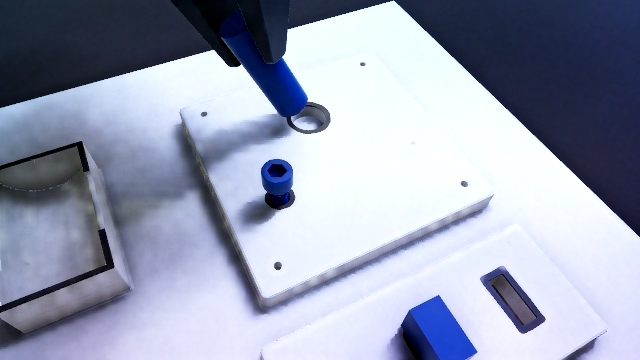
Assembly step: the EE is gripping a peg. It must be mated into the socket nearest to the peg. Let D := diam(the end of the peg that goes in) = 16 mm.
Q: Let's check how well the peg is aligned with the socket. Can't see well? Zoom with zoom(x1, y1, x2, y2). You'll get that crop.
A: zoom(200, 0, 390, 190)
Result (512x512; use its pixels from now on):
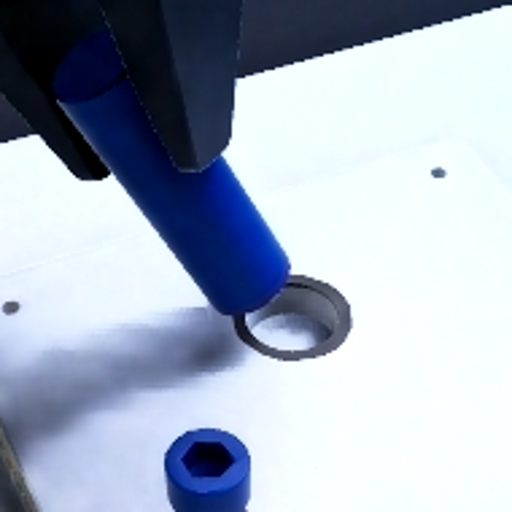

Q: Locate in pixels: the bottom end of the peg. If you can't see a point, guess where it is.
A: (251,282)

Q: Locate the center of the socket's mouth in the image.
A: (292,316)

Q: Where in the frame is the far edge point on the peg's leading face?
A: (251,250)

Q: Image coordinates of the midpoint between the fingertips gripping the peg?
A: (167,162)

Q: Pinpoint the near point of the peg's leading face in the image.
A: (251,315)

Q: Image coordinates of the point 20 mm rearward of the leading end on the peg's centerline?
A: (195,202)

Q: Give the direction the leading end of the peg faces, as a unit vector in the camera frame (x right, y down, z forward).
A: [0.41, 0.52, 0.75]

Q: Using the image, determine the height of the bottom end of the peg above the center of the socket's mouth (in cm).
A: 0.9

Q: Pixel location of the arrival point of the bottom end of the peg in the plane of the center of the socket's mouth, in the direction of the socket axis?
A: (251,319)

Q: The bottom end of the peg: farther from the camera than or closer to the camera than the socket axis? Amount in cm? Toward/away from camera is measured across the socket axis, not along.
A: 0.1 cm closer

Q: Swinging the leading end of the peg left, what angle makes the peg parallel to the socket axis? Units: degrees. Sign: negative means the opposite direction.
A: 26

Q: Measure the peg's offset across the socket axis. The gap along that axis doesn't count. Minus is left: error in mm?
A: -7 mm

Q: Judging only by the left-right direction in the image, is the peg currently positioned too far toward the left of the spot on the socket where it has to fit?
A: Yes

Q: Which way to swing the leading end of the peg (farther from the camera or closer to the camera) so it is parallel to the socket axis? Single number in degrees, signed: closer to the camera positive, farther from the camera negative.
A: 1
